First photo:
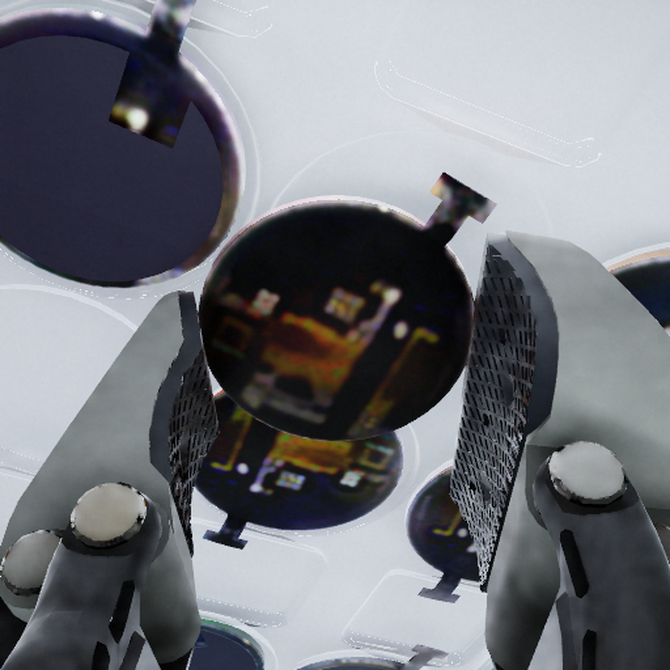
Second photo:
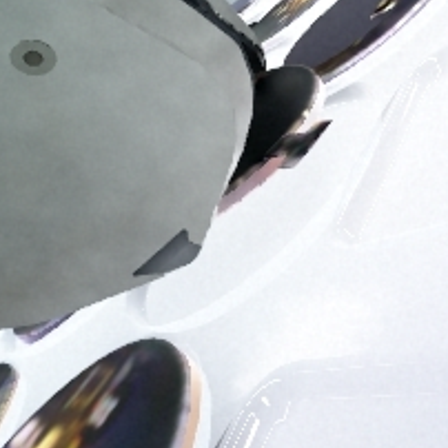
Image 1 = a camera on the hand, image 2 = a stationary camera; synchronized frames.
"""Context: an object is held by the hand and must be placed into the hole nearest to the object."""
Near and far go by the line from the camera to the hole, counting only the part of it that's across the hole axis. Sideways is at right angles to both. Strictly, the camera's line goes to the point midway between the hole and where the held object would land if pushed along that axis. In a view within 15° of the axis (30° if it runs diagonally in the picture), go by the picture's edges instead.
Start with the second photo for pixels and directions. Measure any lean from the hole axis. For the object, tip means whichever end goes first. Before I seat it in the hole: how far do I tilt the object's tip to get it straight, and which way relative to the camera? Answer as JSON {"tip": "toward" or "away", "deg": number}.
{"tip": "toward", "deg": 5}

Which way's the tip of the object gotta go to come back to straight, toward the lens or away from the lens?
Toward

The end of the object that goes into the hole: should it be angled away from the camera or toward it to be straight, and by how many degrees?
Toward the camera, 5°

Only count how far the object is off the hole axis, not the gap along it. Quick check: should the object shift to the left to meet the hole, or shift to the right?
It should shift to the right.

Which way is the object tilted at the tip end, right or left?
Left

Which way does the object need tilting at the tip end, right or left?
Right

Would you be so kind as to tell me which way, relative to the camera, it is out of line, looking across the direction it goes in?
Away from the camera

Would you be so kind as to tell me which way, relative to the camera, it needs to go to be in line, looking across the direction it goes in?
Toward the camera

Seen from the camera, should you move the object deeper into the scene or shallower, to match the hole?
Shallower
